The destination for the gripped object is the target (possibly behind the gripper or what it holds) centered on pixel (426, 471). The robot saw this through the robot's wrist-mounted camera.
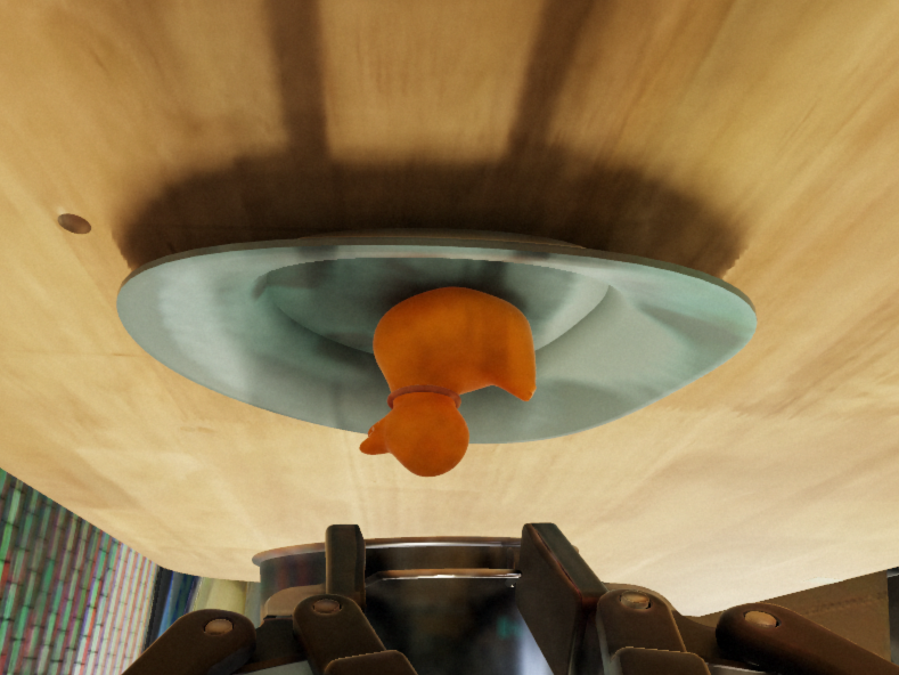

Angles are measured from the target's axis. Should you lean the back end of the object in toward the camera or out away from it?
toward
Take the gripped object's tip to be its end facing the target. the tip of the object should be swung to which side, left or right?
right
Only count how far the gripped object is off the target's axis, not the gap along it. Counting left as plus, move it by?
-3.2 mm
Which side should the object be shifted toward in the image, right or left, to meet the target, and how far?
Right, 3.2 mm
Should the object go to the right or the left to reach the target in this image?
The right
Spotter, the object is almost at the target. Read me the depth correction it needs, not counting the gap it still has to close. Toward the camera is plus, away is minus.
+11.3 mm
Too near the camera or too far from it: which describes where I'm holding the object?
Too far from it.
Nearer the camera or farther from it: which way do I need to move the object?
Nearer the camera.
